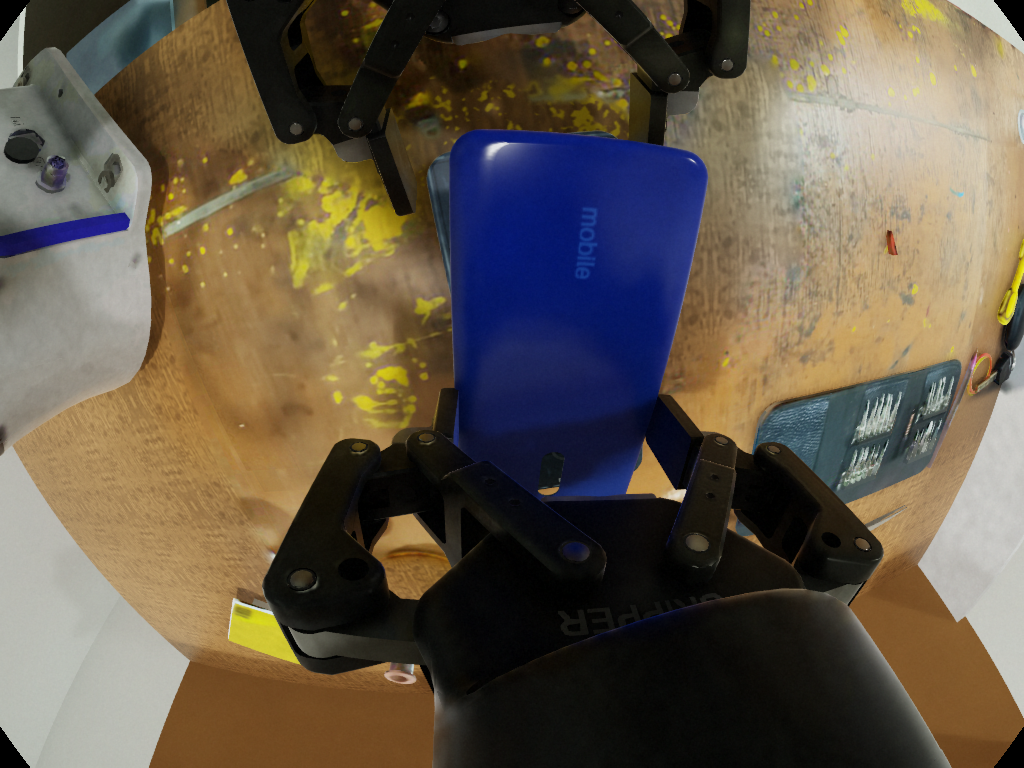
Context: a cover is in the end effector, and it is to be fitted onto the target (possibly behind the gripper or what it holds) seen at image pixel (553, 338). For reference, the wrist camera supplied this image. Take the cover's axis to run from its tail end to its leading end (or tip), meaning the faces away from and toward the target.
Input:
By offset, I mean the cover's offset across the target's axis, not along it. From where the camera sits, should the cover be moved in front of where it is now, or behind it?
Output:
in front
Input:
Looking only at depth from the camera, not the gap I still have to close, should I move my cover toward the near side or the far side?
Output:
Toward the near side.
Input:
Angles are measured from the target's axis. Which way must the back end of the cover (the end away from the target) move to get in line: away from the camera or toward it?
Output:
Toward it
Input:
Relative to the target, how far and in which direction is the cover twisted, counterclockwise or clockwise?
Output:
It's twisted 11° clockwise.
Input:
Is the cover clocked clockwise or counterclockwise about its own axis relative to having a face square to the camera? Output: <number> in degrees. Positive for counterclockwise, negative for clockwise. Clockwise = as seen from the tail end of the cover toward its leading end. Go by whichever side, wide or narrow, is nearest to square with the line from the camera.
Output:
-18
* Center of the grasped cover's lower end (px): (562, 376)
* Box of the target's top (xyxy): [420, 127, 643, 496]
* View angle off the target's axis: 22°
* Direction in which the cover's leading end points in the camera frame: [-0.04, -0.58, 0.81]
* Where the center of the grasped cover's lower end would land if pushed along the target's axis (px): (552, 342)
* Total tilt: 8°
